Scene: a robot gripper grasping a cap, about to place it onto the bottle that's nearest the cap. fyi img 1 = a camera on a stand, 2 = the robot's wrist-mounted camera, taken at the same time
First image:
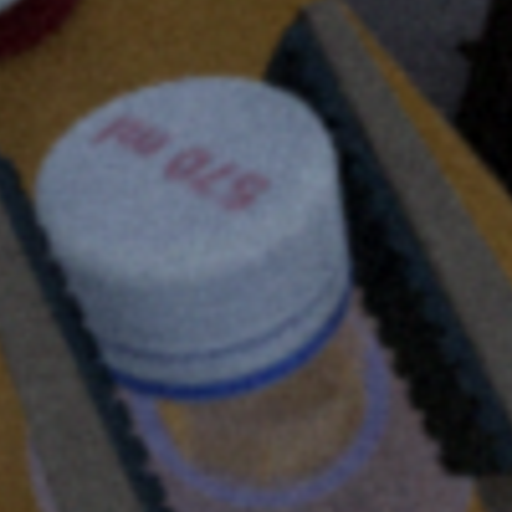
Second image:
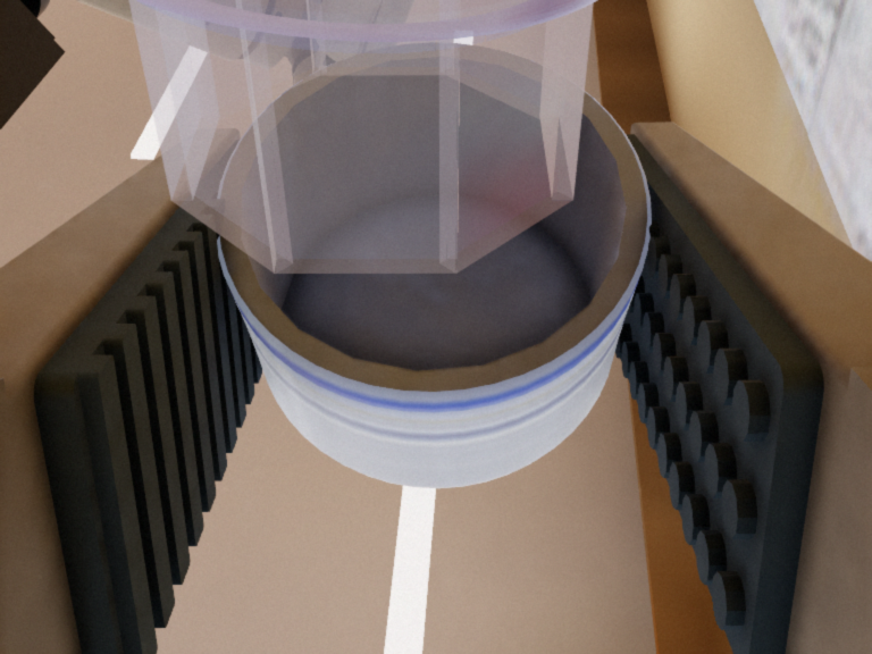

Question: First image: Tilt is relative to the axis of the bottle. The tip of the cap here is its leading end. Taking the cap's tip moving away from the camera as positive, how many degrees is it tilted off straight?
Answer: -17°

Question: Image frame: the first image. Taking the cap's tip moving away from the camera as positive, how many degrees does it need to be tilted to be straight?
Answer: 17°

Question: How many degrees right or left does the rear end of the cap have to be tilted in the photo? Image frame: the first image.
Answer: 9° right.

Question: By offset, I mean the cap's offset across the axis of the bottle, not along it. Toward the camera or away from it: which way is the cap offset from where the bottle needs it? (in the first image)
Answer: Away

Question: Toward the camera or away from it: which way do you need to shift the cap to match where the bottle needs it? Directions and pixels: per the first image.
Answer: Toward

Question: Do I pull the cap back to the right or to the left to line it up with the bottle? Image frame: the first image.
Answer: right

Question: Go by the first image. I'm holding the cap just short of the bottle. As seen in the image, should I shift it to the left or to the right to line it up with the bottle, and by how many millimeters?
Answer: To the right, 5.5 mm

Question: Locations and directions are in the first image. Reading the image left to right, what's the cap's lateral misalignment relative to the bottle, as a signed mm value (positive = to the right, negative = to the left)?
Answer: -5.5 mm
